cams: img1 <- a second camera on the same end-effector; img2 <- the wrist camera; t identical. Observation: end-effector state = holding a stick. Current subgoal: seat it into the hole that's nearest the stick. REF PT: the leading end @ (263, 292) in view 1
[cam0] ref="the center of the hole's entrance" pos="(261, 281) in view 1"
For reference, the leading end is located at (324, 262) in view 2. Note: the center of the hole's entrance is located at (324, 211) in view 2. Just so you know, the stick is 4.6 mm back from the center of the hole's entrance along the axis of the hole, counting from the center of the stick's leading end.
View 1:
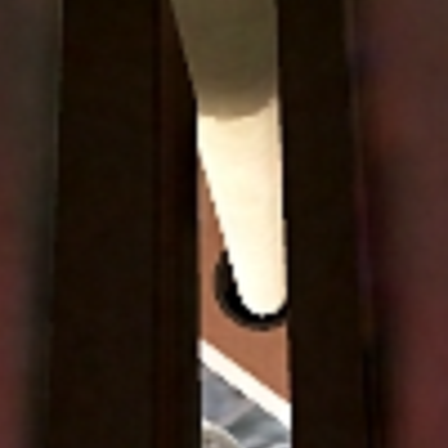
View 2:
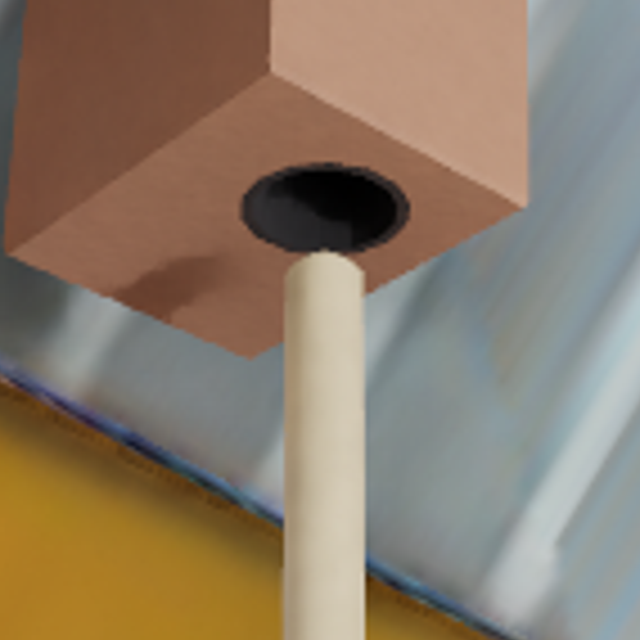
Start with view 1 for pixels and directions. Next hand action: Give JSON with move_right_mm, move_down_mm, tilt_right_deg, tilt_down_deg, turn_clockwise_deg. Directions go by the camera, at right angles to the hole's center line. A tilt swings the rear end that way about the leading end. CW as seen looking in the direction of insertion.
{"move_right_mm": -0.1, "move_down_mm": -1.6, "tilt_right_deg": 1, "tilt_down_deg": -1, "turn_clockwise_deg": 0}
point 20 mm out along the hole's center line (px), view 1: (264, 262)
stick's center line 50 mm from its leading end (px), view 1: (256, 247)
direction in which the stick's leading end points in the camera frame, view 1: [0.05, 0.20, 0.98]
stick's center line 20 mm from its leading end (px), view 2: (323, 571)
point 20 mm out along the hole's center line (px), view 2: (315, 510)
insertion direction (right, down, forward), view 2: [0.04, -0.93, 0.37]
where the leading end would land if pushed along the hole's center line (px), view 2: (326, 197)
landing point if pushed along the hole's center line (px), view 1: (262, 296)
